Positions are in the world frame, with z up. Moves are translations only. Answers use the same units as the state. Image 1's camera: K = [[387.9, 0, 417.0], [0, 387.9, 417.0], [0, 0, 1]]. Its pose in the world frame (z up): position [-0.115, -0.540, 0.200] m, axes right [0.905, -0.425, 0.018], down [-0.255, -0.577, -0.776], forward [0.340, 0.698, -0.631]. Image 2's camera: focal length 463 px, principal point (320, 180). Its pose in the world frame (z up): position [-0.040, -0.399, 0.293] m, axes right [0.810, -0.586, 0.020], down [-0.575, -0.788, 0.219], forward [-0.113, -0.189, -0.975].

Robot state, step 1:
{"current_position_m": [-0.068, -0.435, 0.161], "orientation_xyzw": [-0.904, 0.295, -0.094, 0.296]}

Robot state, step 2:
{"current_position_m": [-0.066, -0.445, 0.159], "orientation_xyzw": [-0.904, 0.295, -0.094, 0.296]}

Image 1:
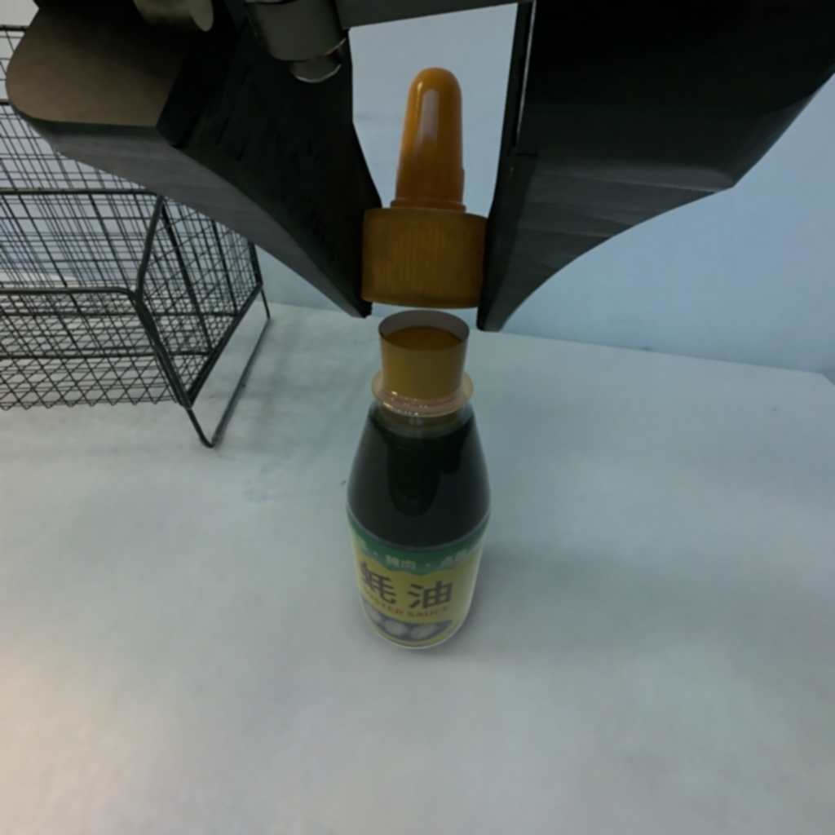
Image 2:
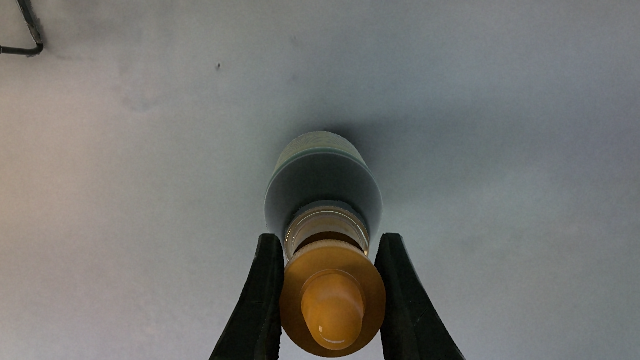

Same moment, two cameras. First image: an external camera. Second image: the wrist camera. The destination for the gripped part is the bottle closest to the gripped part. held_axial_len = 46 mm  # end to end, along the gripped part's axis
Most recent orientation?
[-0.904, 0.295, -0.094, 0.296]
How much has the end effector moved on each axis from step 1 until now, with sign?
[0.002, -0.010, -0.002]
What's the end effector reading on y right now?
-0.445 m
